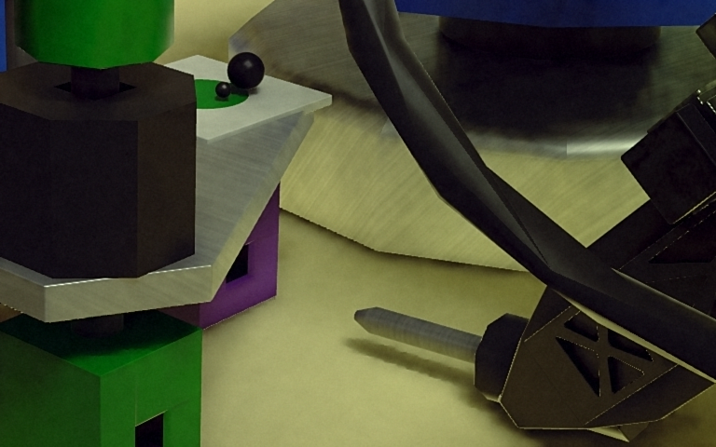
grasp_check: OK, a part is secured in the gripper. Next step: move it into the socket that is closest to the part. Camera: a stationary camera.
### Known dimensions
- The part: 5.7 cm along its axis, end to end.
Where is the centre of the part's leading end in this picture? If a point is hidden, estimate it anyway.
(355, 315)
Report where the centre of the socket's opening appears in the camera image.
(239, 264)
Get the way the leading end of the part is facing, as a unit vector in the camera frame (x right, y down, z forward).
[-0.81, -0.21, 0.54]
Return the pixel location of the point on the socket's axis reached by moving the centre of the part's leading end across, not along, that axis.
(345, 305)
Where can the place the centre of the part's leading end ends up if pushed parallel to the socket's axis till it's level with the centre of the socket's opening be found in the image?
(250, 274)
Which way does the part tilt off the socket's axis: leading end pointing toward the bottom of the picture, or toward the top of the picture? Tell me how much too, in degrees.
Down, 4 deg
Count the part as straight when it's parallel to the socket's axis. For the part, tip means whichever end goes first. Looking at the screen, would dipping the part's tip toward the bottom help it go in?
No
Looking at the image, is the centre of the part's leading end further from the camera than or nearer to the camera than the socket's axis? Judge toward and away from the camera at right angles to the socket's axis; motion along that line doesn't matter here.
Further
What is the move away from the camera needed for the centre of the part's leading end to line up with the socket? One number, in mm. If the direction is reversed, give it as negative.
-4.1
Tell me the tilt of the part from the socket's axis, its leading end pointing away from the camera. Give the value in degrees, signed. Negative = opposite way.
-1
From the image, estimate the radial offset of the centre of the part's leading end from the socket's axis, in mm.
4.2 mm
